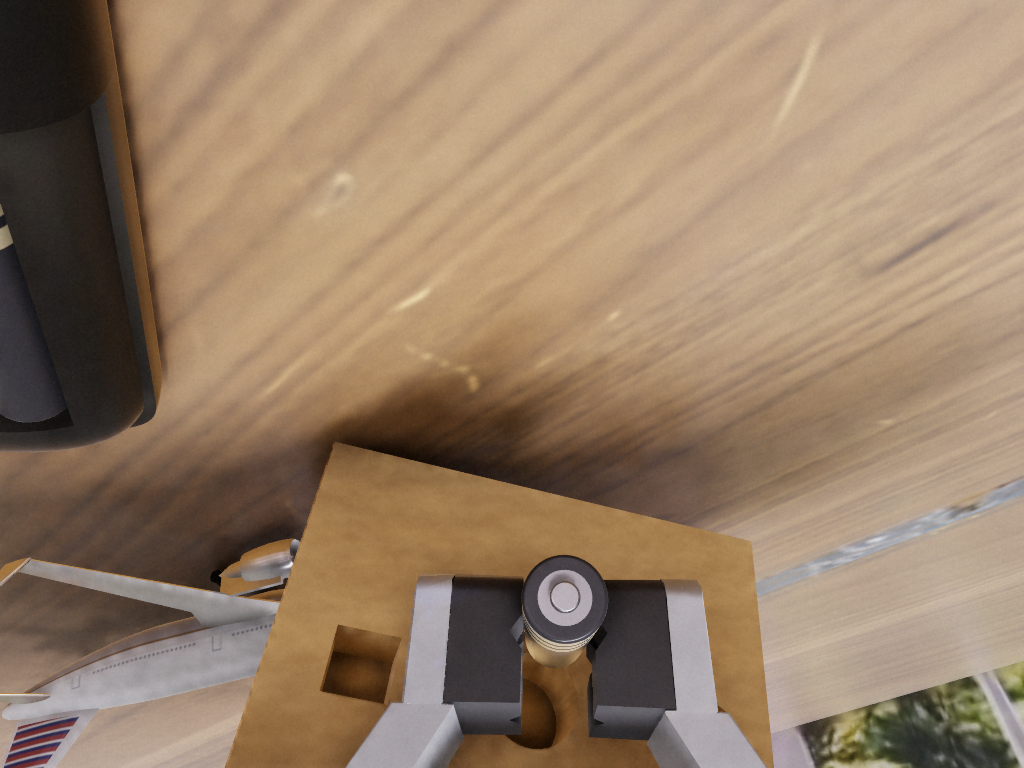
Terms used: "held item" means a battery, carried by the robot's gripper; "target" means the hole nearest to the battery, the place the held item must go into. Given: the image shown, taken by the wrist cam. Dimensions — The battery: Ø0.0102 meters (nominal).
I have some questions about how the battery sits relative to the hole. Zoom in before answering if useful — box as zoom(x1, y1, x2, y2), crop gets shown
zoom(390, 378, 780, 768)
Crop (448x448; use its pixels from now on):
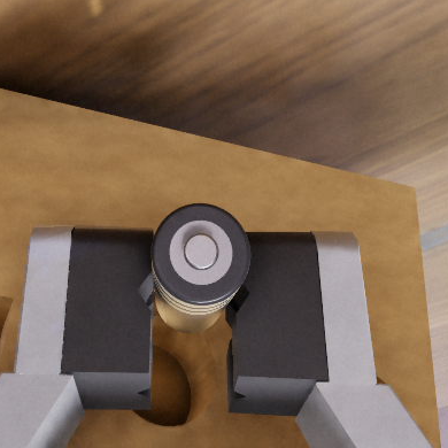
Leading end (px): [189, 296]
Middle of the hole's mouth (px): [165, 368]
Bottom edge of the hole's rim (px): [166, 426]
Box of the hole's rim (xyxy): [113, 315, 216, 426]
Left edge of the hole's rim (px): [113, 364]
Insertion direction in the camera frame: [-0.24, 0.61, 0.76]
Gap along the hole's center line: 10.0 mm
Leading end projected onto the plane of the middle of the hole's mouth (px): [171, 319]
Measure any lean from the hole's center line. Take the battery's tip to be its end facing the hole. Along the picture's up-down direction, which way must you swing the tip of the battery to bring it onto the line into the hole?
Downward
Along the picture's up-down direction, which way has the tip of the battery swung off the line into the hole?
Upward
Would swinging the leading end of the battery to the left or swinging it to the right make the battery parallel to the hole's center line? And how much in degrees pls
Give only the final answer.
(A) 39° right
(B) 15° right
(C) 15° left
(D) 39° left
C
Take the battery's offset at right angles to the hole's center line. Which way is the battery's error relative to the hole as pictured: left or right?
Right
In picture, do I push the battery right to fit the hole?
No
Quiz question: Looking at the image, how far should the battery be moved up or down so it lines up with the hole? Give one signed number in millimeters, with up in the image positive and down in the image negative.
-7.5 mm
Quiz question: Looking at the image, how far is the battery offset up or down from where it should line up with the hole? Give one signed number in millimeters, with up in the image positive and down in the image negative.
+7.5 mm
